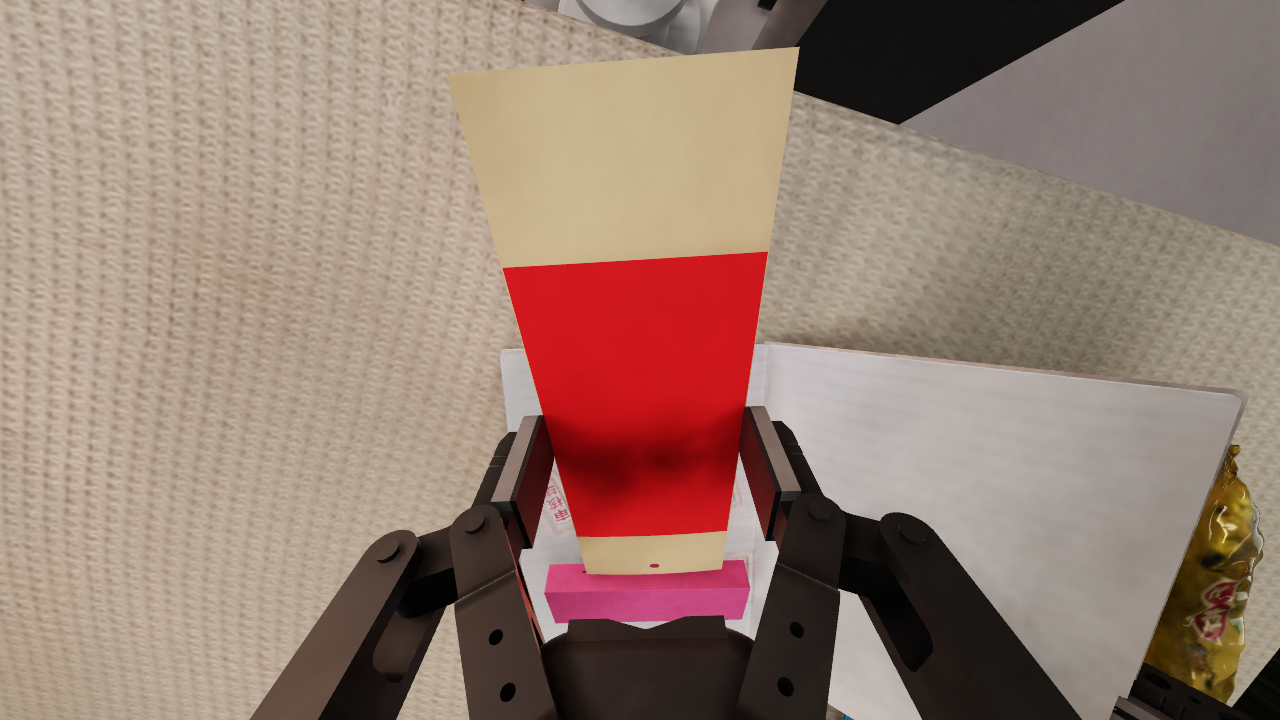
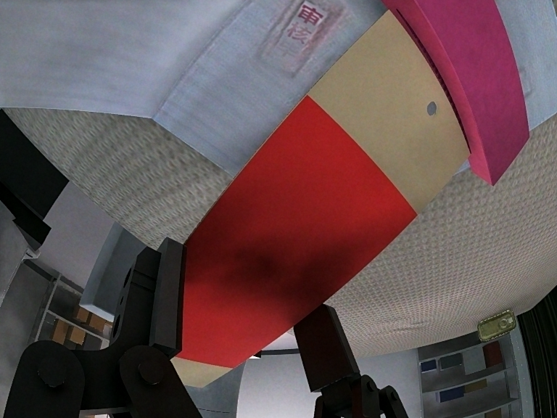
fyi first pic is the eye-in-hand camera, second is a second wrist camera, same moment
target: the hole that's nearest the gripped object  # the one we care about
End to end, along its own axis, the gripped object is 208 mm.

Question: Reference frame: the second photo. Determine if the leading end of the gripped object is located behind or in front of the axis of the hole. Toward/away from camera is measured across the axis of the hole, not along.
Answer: In front
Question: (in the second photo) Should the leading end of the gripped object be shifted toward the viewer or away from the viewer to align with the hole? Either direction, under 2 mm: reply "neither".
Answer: Away
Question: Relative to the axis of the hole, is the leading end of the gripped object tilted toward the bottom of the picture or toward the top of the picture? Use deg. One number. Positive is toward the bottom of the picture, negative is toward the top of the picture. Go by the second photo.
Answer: -1
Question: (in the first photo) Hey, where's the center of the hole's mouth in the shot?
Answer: (649, 571)
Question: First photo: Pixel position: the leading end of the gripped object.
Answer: (654, 572)
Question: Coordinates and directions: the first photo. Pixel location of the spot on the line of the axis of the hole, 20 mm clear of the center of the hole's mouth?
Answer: (648, 551)
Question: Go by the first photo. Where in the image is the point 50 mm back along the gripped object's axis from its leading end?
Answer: (650, 517)
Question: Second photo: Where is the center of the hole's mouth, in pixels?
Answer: (447, 93)
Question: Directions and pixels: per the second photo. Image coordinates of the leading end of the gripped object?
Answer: (444, 93)
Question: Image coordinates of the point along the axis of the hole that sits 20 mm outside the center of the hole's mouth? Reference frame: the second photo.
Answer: (414, 129)
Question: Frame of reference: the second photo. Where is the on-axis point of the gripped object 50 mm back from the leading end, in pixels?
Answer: (350, 197)
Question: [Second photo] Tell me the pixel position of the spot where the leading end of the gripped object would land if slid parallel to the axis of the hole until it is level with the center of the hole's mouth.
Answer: (448, 88)
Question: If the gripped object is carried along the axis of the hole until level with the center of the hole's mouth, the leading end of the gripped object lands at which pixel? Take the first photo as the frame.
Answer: (654, 575)
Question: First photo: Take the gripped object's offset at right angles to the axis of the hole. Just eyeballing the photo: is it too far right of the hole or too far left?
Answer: It's too far right.
